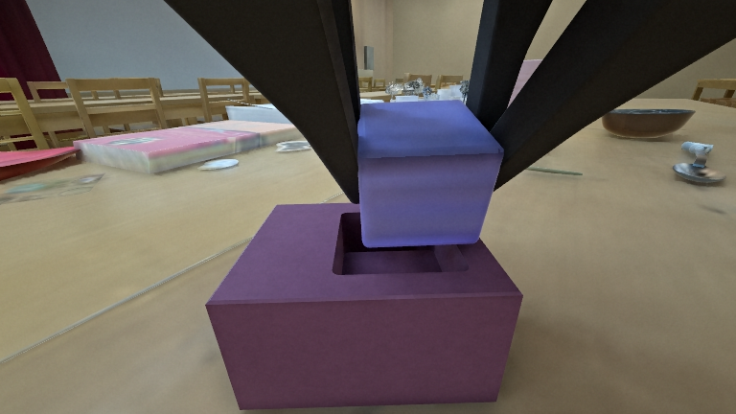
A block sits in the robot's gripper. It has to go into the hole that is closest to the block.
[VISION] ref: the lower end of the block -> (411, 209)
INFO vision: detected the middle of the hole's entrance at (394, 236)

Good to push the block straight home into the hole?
No. Swing the block's upper end 15° away from the camera, pivoting on its bottom. Shift the block 5 mm left and 5 mm toward the camera. Then guide it straight in.
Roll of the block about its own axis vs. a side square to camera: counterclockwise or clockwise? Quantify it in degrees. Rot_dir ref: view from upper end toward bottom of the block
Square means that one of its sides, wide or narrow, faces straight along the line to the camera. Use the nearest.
11° counterclockwise
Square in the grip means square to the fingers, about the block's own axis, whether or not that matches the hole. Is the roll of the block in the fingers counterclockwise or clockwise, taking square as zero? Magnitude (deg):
1° counterclockwise
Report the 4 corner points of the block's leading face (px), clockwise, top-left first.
(361, 182), (448, 179), (479, 246), (362, 251)
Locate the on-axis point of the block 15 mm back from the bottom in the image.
(415, 163)
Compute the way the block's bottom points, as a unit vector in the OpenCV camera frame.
[0.03, 0.78, 0.62]
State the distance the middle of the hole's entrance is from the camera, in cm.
8.0 cm
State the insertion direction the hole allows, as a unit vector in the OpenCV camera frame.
[0.02, 0.91, 0.40]
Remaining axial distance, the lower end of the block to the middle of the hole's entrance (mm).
6 mm
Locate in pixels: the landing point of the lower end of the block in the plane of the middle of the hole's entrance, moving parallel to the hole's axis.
(411, 228)
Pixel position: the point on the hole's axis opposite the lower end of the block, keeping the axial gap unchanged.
(394, 216)
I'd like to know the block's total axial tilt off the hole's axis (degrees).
15
